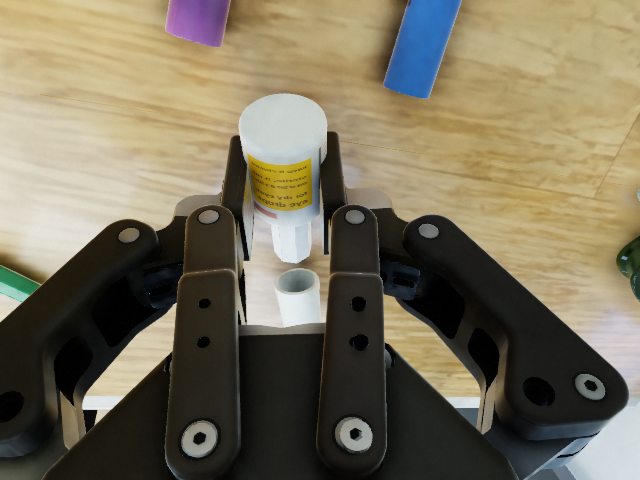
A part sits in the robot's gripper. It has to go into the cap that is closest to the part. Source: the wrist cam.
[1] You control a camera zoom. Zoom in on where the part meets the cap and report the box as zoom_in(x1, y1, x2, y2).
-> zoom_in(130, 100, 410, 380)
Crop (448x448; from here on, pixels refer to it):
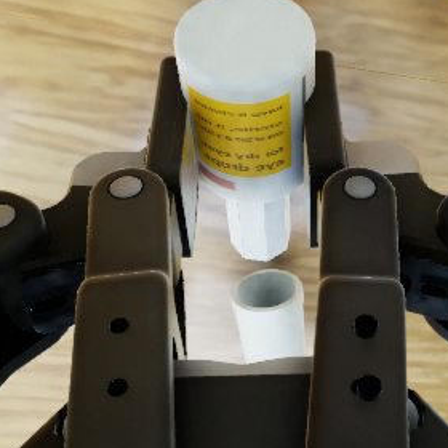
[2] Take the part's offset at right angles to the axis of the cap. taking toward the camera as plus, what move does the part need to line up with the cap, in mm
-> -6 mm
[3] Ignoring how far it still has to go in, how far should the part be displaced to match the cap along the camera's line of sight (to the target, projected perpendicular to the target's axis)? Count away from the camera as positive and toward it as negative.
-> +6 mm
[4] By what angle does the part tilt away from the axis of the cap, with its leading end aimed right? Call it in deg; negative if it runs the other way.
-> -1.7
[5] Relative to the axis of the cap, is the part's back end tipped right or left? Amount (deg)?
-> right, 1.7 degrees
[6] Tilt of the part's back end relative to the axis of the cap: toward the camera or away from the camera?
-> toward
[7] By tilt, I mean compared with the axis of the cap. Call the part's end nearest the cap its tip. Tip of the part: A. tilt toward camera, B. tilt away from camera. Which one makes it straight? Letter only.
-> A
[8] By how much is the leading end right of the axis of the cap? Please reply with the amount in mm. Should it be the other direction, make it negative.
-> 0
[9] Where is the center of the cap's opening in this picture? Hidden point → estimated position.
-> [266, 289]
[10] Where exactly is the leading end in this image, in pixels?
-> [261, 236]
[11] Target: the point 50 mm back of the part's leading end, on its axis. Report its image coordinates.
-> [249, 91]
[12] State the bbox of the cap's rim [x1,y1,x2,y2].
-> [236, 271, 296, 308]
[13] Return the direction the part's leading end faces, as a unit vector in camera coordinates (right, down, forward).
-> [0.00, 0.58, 0.82]
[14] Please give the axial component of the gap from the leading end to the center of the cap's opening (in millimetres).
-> 20 mm
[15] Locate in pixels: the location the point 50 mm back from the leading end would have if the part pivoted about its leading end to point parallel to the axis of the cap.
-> [234, 39]
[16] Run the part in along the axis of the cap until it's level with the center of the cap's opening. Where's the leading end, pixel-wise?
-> [269, 302]
